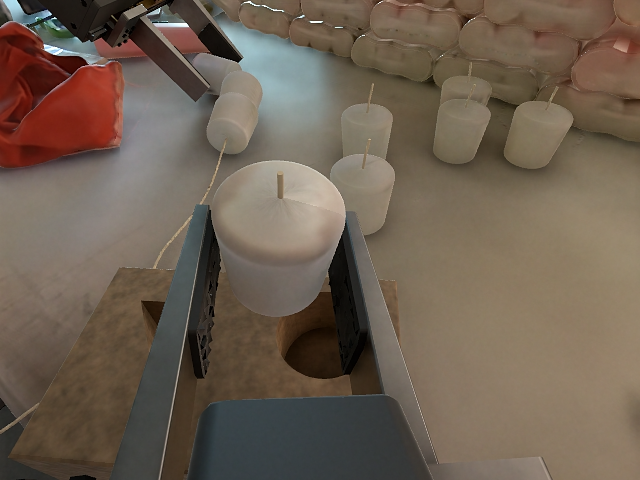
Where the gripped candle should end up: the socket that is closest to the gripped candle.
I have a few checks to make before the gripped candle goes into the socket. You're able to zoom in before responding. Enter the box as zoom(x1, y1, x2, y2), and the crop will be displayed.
zoom(130, 150, 450, 470)
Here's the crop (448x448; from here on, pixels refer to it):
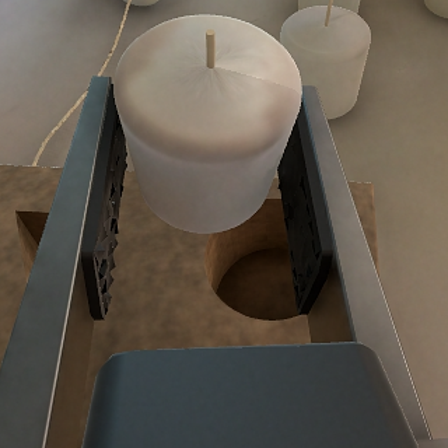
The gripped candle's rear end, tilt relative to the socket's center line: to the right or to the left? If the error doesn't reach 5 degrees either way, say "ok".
Right
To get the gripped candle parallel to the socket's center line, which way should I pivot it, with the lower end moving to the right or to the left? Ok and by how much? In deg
Right, 7 degrees
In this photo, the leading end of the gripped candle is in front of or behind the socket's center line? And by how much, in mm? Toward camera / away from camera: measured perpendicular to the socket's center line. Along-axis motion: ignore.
Behind, 11.1 mm
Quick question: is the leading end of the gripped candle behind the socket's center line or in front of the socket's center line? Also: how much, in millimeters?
Behind, 11.1 mm
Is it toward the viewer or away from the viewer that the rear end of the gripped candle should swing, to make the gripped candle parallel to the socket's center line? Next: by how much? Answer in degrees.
Away, 8 degrees
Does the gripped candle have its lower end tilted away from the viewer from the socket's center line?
Yes
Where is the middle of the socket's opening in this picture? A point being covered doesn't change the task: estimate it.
(272, 254)
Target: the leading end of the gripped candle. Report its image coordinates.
(205, 176)
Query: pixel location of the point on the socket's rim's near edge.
(282, 319)
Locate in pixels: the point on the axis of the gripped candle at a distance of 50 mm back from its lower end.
(212, 34)
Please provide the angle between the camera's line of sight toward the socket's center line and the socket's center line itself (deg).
30 degrees
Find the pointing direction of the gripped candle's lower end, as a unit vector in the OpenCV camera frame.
[-0.12, 0.60, 0.79]
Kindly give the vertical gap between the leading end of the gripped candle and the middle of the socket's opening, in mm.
24.1 mm
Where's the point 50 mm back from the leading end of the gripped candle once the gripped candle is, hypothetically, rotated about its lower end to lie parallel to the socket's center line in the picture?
(175, 14)
